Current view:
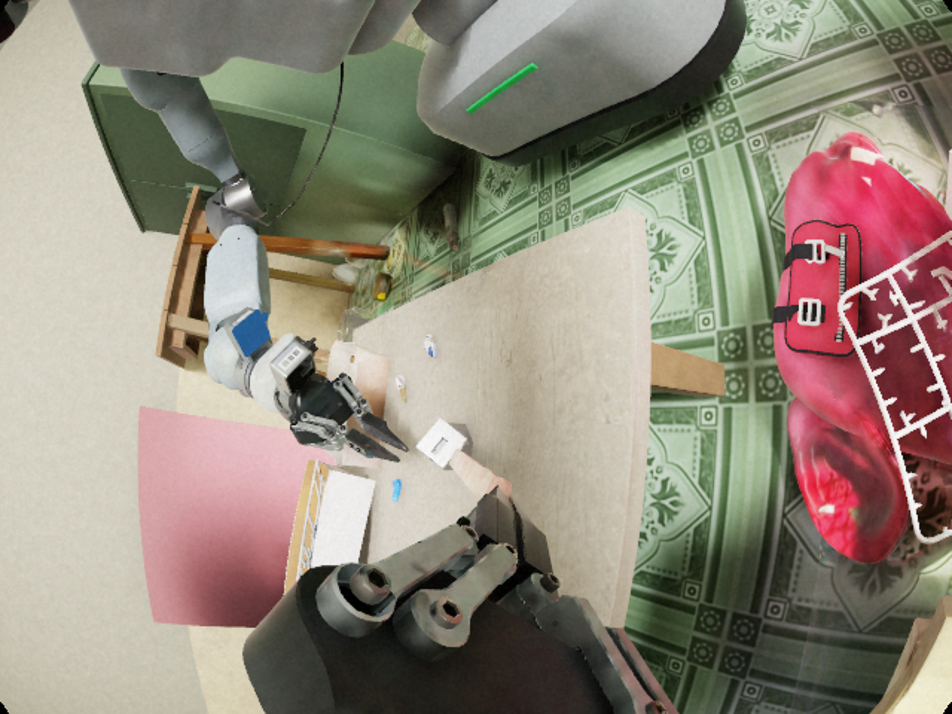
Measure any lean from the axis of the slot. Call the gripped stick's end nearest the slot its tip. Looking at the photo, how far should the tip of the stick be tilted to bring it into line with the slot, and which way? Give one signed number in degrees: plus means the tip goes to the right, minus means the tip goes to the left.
6°
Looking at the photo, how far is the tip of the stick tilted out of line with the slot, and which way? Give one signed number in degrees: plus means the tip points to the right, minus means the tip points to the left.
-6°
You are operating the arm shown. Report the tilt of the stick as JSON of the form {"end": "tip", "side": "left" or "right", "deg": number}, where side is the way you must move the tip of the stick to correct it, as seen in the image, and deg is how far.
{"end": "tip", "side": "right", "deg": 6}
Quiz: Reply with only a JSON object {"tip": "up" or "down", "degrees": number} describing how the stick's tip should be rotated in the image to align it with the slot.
{"tip": "down", "degrees": 12}
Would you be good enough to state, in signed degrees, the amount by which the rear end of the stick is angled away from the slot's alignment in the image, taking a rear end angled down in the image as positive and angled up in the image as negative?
+12°
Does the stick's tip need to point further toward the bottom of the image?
Yes
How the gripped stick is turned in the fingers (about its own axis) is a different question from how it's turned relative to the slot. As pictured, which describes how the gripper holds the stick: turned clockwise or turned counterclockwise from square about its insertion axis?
It's held turned counterclockwise from square.
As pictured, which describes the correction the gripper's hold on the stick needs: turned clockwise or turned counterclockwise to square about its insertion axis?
It needs to be turned clockwise.
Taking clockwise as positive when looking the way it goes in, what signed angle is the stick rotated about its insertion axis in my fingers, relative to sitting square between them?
-14°
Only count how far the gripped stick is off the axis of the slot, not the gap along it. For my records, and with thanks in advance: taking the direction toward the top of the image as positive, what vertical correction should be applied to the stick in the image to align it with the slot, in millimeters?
+9 mm
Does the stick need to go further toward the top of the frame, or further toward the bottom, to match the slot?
Further toward the top
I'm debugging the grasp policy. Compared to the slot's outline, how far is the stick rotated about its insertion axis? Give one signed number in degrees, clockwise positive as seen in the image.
-16°
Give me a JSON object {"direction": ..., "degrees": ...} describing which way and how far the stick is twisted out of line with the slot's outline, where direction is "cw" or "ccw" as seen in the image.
{"direction": "ccw", "degrees": 16}
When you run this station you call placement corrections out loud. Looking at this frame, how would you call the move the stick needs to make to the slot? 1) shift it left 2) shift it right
1
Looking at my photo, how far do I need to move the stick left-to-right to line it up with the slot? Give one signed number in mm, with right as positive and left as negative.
-12 mm
